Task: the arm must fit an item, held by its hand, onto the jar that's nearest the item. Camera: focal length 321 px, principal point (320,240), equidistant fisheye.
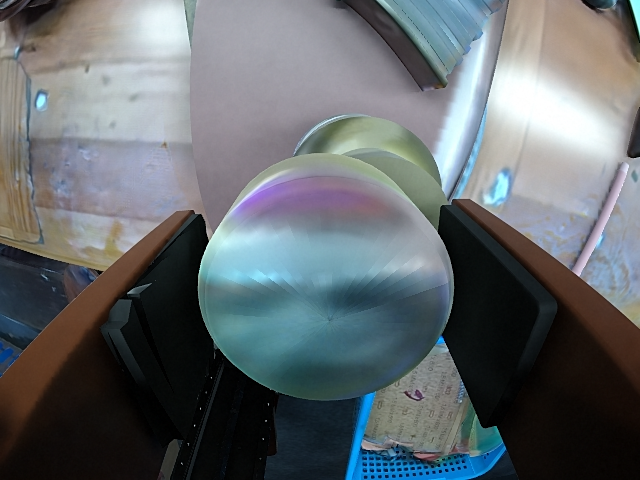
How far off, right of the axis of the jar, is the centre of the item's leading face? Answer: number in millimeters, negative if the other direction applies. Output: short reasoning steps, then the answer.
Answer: Leading end at (323,259), jar at (381,229)
Gap along the axis ≈ 10.2 mm
Pushed straight on, it lands at (323,242)
Its miss has a component of 60.0 px left
Scale that way ≈ 3.89 px/mm
Offset = 60.0 / 3.89 = 15.4 mm
Final answer: -15.4

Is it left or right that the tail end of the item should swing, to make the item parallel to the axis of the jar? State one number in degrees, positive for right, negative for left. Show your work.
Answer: Leading end at (323,259)
20 mm back along its center line: (326,311)
If it were straight, that would be at (324,309)
The difference has a component of 1.4 px right
At about 5.68 px/mm, that's 1.4 / 5.68 = 0.2 mm
Its tail end leans asin(0.2 / 20) = 1° that way, so its leading end points left
Final answer: -1

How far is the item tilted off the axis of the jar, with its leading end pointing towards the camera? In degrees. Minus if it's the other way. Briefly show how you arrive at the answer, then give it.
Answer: Leading end at (323,259)
20 mm back along its center line: (326,311)
If it were straight, that would be at (324,309)
The difference has a component of 2.2 px farther from the camera
At about 4.71 px/mm, that's 2.2 / 4.71 = 0.5 mm
Its tail end leans asin(0.5 / 20) = 1° that way, so its leading end points closer to the camera
Final answer: 1

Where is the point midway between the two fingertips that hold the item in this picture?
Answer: (325,263)

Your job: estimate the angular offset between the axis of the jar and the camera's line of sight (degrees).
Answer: 23°

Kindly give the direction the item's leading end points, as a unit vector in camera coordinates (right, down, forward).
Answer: [-0.02, -0.40, 0.92]
